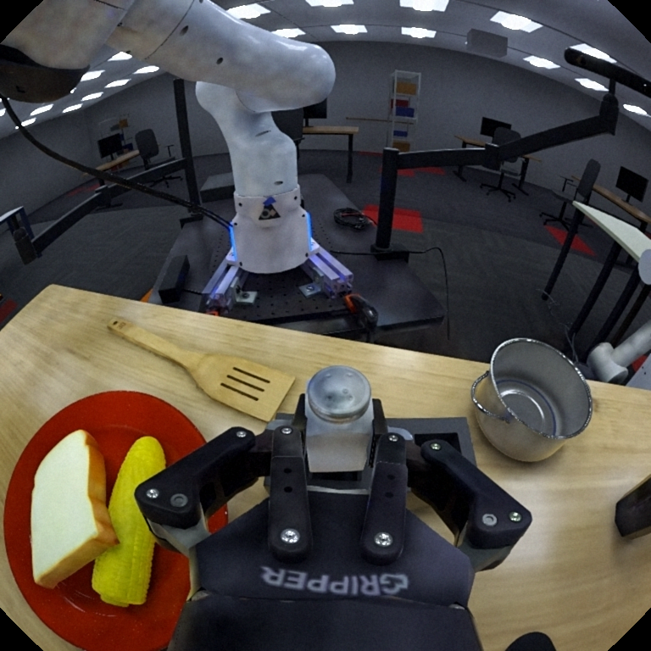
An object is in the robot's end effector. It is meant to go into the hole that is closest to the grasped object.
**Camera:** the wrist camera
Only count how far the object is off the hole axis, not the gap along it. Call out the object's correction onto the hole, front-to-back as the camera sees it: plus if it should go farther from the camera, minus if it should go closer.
-2.5 mm

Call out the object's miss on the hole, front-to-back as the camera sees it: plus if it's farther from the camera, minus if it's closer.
+2.5 mm

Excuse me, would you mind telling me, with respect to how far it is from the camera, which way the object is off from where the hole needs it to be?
Too far from the camera

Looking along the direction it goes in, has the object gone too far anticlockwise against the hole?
Yes

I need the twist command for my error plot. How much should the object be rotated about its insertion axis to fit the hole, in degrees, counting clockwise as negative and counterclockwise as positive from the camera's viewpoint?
-5°

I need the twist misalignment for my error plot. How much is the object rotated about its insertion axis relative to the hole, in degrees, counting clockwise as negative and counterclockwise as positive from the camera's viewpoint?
5°

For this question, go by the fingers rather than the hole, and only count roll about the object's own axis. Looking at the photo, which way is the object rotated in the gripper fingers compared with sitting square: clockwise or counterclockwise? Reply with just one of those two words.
counterclockwise
